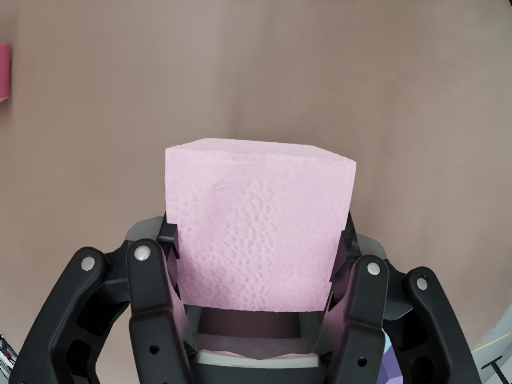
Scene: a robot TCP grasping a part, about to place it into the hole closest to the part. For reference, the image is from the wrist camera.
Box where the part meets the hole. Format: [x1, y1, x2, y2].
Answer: [50, 70, 360, 380]
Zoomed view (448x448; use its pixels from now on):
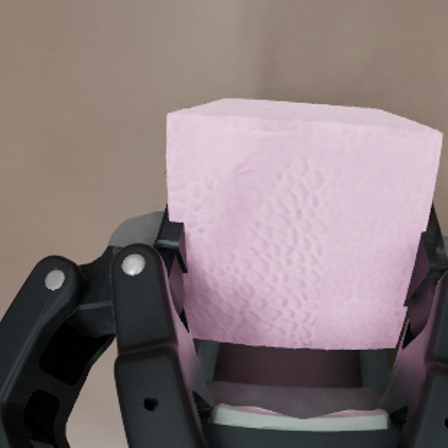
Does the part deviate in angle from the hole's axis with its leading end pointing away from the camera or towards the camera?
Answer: Towards
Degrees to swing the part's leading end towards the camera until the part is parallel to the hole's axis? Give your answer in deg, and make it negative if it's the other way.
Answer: -16.3
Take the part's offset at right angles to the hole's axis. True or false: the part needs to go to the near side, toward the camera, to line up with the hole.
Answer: True
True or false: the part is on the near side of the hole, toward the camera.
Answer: False
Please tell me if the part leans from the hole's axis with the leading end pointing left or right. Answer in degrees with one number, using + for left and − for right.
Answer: -1.8
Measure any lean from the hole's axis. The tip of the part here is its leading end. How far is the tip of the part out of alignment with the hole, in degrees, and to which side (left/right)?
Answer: 1.8 degrees, right
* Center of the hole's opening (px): (295, 308)
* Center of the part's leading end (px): (290, 288)
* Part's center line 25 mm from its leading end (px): (294, 222)
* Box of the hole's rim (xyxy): [192, 242, 391, 388]
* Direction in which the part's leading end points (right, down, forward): [-0.07, 0.96, 0.26]
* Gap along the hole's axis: 9.3 mm
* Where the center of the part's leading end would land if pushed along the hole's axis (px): (288, 304)
